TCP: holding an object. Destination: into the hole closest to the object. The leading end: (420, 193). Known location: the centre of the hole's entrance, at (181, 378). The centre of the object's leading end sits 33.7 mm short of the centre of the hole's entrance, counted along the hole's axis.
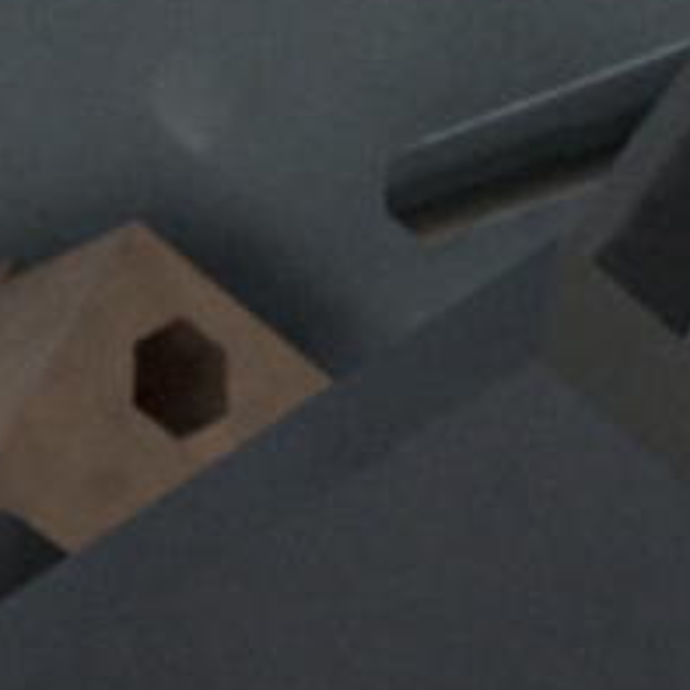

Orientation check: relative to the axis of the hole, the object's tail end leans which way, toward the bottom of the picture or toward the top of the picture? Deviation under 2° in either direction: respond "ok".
Down

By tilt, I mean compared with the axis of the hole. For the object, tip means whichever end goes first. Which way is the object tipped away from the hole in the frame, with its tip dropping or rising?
rising

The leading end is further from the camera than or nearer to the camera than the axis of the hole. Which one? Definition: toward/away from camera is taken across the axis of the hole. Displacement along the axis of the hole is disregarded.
Further

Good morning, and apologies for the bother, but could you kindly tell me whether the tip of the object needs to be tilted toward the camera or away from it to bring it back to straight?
Toward

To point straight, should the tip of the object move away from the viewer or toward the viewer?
toward

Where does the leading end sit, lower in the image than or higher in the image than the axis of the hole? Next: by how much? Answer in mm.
Higher, 7 mm

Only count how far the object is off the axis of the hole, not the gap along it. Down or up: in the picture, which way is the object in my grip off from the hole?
up

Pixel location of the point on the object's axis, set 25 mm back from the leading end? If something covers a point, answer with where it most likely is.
(612, 125)

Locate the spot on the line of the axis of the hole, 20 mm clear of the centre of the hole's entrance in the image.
(320, 321)

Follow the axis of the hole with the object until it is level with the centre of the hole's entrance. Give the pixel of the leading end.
(181, 297)

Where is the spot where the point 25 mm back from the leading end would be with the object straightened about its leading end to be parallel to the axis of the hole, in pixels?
(623, 104)

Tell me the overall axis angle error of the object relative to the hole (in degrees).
5°
